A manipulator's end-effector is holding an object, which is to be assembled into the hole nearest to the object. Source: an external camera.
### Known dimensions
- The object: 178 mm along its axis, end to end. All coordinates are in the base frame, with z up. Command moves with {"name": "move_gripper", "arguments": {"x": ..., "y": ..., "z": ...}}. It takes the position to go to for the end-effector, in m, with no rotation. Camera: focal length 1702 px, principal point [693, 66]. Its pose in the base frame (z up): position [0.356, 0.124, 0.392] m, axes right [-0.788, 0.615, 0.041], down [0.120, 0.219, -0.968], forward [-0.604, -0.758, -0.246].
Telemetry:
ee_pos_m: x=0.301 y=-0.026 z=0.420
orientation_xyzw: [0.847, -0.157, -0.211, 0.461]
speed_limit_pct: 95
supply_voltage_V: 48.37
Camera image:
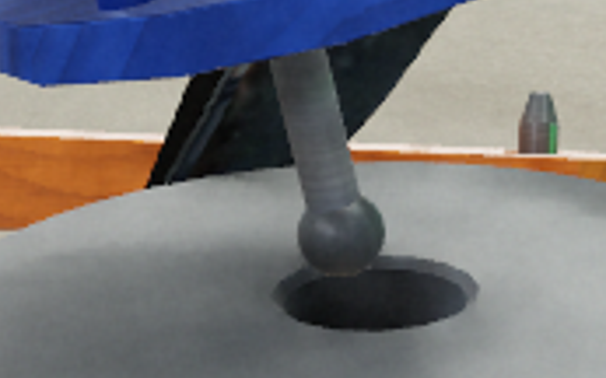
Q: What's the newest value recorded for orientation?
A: [0.847, -0.157, -0.211, 0.461]

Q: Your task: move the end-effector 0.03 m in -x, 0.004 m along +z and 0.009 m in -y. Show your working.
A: Now at x=0.301 y=-0.026 z=0.420
Move by x=-0.030 y=-0.009 z=0.004
x: 0.301 - 0.030 = 0.271
y: -0.026 - 0.009 = -0.035
z: 0.420 + 0.004 = 0.424
So: {"name": "move_gripper", "arguments": {"x": 0.271, "y": -0.035, "z": 0.424}}

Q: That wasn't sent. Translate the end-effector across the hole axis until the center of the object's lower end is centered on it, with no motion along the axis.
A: {"name": "move_gripper", "arguments": {"x": 0.300, "y": -0.023, "z": 0.420}}
